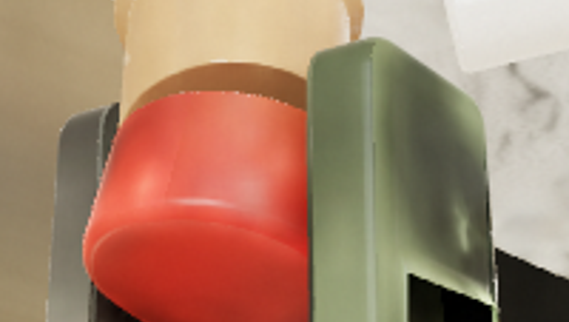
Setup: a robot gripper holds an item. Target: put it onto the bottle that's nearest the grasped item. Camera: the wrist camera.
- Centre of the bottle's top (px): (235, 149)
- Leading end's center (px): (241, 171)
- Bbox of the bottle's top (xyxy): [118, 62, 353, 225]
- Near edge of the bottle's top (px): (236, 60)
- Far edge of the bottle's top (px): (235, 227)
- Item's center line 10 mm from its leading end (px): (225, 264)
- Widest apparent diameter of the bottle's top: 235 px
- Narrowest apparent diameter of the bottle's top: 163 px
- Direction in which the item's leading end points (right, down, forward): [0.13, -0.81, 0.57]
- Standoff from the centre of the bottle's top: 2.9 mm
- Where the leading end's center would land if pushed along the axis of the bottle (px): (241, 149)

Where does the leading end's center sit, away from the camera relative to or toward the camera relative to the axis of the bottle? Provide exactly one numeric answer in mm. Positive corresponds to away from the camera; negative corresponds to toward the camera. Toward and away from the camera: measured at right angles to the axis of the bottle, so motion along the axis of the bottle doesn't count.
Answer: 0.0

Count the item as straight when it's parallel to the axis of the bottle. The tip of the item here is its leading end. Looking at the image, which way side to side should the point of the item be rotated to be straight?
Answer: Left

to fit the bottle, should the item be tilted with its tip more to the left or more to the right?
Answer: left

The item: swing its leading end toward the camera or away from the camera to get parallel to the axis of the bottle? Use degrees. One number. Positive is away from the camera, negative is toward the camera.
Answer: 10

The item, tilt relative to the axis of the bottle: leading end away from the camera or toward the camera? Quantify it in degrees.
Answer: Toward, 10 degrees
